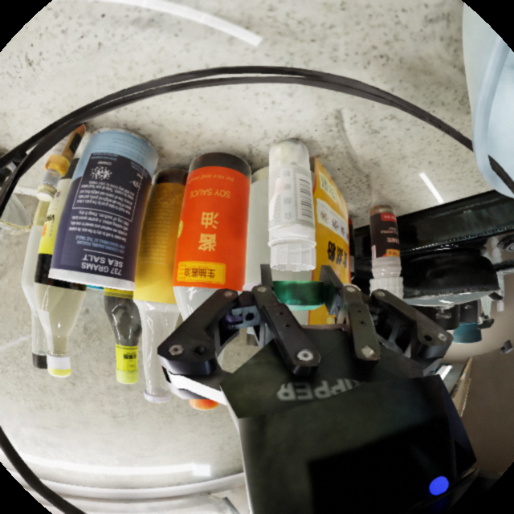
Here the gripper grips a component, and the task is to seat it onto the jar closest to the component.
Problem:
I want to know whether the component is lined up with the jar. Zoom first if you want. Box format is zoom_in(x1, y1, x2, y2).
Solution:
zoom_in(240, 230, 340, 330)
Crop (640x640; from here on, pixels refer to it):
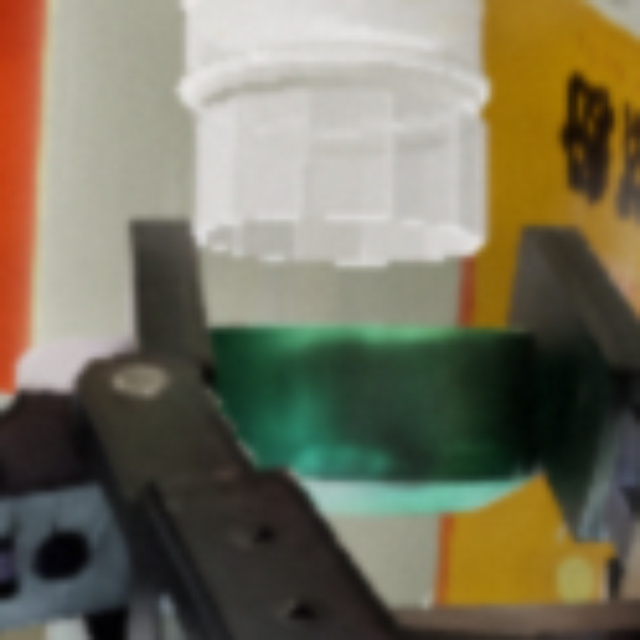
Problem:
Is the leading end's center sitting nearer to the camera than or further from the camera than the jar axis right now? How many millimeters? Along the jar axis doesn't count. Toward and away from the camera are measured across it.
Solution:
Unclear from this view: somewhere between 21 mm nearer and 5 mm nearer. I'd look again from closer, or from another side.
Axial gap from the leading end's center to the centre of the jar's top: 12 mm
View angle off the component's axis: 88 deg
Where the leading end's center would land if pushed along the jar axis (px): (360, 229)
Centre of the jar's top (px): (337, 243)
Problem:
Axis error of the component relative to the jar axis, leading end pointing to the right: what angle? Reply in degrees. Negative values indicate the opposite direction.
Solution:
-1
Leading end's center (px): (358, 332)
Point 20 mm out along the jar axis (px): (332, 407)
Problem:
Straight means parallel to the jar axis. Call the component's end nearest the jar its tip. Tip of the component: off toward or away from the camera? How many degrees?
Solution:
Toward, 4°
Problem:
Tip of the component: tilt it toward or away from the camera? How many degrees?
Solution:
Away, 4°
